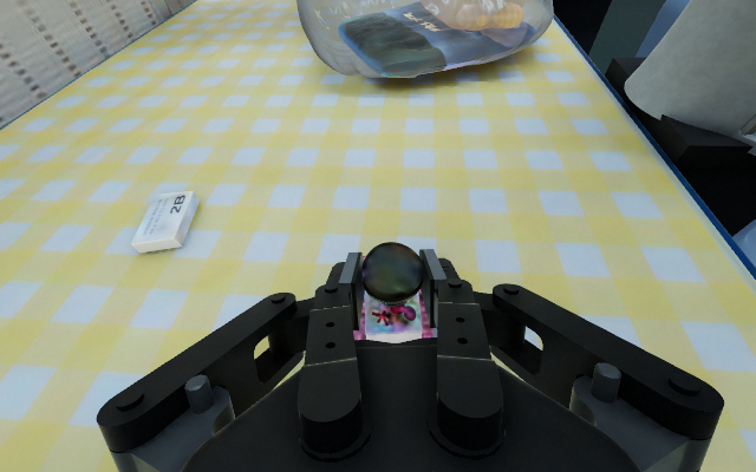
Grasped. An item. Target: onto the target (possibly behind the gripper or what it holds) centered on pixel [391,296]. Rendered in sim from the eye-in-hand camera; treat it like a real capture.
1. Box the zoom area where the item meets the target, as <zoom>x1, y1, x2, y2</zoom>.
<zoom>310, 220, 440, 350</zoom>
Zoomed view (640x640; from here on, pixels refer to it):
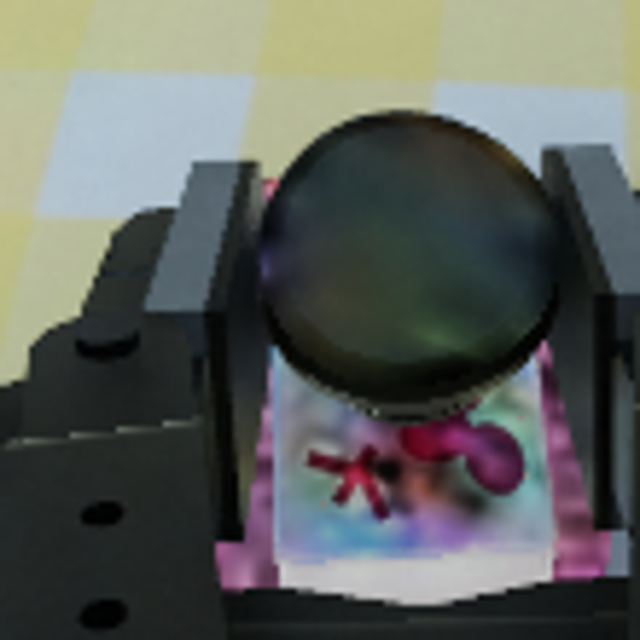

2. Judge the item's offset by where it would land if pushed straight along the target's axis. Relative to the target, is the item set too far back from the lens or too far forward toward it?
Too far back from the lens, 1.9 mm.

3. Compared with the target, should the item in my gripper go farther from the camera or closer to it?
It should go closer to the camera.

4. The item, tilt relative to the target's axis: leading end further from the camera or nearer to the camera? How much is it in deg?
Further, 11 degrees

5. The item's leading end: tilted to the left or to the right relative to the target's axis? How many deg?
0 degrees
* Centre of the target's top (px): [404, 374]
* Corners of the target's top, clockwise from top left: [270, 226], [519, 213], [562, 546], [272, 561]
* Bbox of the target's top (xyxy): [270, 213, 562, 561]
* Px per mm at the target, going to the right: 8.9
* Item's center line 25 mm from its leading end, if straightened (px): [400, 209]
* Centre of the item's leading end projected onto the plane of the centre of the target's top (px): [406, 359]
